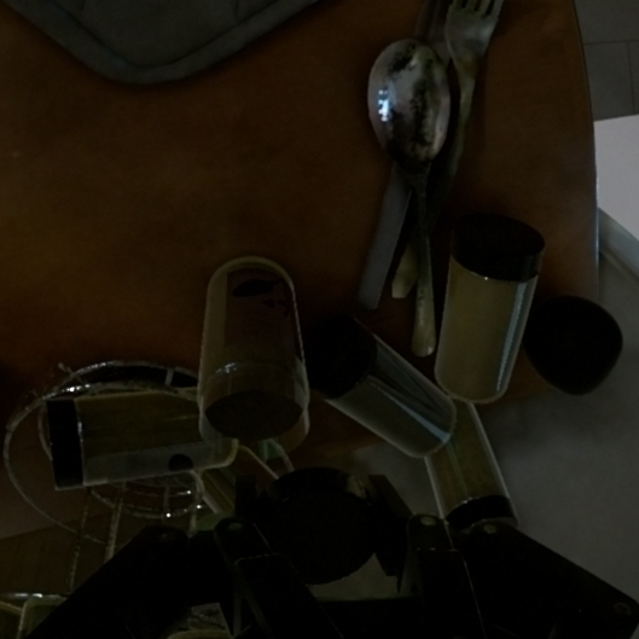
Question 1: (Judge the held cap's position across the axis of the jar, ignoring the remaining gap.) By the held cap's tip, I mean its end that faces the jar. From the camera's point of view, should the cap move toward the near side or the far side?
Toward the near side.
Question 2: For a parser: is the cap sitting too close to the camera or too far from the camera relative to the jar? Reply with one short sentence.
It is too far from the camera.
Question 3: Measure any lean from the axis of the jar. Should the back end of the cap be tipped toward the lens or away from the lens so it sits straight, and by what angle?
Away from the lens, 22°
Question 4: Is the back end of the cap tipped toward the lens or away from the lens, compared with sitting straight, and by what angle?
Toward the lens, 22°
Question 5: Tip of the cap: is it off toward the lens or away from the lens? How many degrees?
Away from the lens, 22°
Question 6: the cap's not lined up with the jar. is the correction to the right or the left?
to the left
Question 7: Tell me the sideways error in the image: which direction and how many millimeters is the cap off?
Right, 18.8 mm
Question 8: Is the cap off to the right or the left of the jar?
It's off to the right.
